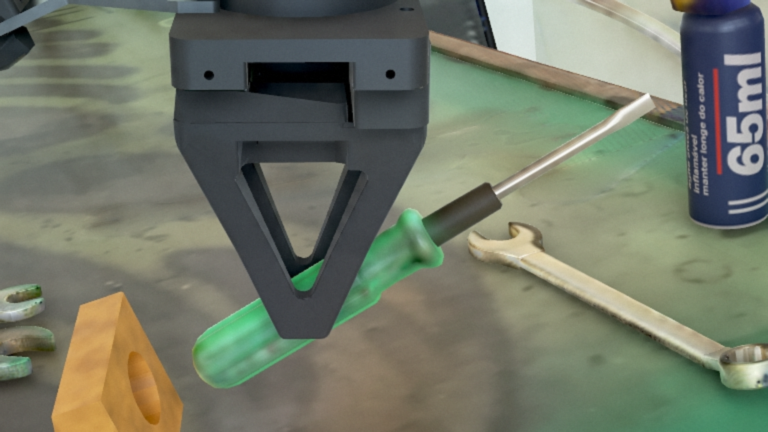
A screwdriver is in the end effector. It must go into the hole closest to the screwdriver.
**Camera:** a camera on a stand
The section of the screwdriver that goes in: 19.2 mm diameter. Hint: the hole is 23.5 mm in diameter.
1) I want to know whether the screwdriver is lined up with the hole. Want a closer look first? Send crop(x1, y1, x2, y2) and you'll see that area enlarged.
crop(70, 162, 340, 432)
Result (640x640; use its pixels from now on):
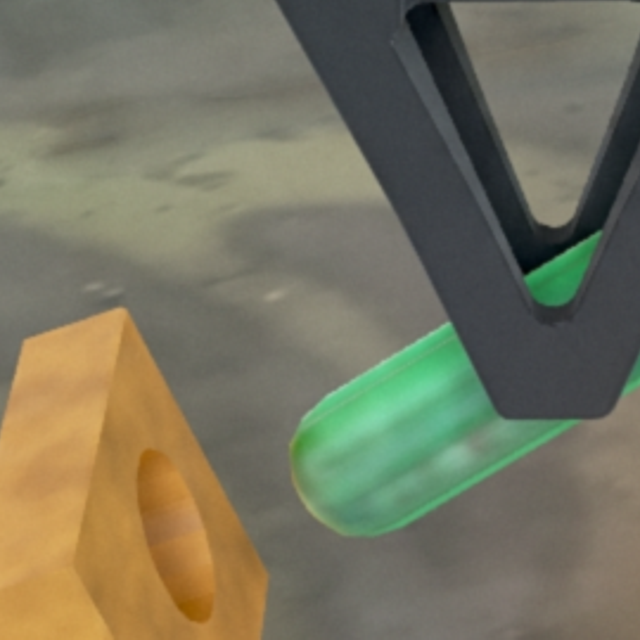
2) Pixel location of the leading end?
(307, 496)
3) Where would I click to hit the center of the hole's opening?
(176, 535)
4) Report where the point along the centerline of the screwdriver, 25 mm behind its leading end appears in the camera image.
(468, 399)
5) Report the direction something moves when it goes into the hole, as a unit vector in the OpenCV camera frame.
[-0.94, 0.31, 0.13]
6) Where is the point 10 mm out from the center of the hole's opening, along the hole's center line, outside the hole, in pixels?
(247, 512)
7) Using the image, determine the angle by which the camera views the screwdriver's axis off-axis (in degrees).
72°
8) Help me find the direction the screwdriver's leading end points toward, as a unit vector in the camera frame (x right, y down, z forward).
[-0.85, 0.51, 0.14]
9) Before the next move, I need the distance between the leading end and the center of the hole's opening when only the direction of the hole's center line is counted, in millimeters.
18 mm
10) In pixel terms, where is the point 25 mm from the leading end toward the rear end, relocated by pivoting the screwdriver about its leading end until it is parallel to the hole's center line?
(486, 437)
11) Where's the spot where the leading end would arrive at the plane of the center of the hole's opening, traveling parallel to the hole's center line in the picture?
(176, 538)
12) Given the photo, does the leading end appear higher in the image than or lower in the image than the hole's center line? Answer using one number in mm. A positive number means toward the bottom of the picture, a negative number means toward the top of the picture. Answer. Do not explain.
0
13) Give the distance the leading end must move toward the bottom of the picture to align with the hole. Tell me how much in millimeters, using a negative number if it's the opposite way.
0
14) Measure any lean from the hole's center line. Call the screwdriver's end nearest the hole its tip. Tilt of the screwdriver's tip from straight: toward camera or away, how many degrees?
Away, 2°
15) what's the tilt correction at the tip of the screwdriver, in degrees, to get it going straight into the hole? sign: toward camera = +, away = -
+2°
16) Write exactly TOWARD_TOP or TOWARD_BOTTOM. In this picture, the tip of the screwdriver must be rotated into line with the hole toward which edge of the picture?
TOWARD_TOP
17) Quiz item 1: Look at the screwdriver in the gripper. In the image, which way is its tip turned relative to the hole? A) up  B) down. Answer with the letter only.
B
